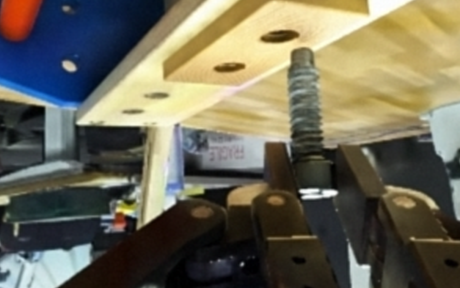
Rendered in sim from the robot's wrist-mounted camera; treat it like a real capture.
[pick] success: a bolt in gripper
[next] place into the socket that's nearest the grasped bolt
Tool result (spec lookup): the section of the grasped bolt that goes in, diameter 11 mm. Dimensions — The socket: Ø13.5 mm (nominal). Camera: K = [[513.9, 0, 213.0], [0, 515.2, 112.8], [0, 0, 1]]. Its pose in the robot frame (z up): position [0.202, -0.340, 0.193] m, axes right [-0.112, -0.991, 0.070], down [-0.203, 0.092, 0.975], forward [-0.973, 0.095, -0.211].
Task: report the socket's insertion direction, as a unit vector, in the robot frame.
[0.00, 0.00, -1.00]

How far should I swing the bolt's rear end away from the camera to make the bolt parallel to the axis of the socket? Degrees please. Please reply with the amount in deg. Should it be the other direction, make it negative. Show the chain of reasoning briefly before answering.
If it were straight, the bolt would be seen about 72° from end-on
It's seen about 67° from end-on
Its rear end leans 72 - 67 = 5° closer to the camera, so its leading end points farther from the camera
=> +5

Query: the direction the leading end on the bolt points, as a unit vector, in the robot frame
[-0.09, -0.05, -0.99]

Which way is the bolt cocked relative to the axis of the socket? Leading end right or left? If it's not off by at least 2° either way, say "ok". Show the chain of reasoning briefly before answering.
Leading end at (301, 51)
50 mm back along its center line: (310, 191)
If it were straight, that would be at (317, 192)
The difference has a component of 7.2 px left
At about 3.04 px/mm, that's 7.2 / 3.04 = 2.4 mm
Its rear end leans asin(2.4 / 50) = 3° that way, so its leading end points right
=> Right

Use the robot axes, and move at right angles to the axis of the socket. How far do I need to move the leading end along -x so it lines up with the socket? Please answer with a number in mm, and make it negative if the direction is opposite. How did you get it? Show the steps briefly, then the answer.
Move right ≈ -7.1 mm, along [0.07, -1.00, 0.00]
Move farther from the camera ≈ -4.4 mm, along [-1.00, -0.07, 0.00]
x: -7.1 × 0.07 + -4.4 × -1.0 = 3.9 mm
=> -3.9

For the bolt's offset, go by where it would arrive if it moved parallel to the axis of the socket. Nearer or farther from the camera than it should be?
farther

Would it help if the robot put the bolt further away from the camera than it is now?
No

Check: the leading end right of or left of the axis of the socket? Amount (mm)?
Right, 7.1 mm

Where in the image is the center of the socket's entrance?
(279, 37)

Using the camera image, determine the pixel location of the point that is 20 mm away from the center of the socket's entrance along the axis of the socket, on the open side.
(285, 91)

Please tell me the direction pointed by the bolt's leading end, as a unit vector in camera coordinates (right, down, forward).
[-0.01, -0.96, 0.29]

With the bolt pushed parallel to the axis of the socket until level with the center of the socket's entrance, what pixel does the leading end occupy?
(300, 38)

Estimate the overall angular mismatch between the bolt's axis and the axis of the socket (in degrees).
6°
